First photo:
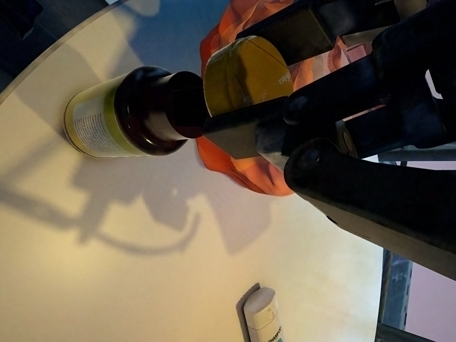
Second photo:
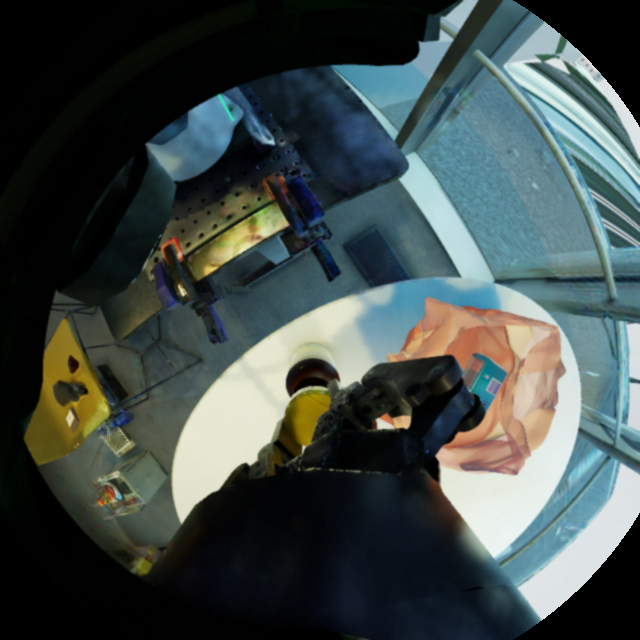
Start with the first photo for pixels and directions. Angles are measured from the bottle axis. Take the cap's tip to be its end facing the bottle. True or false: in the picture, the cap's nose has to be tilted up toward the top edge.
True
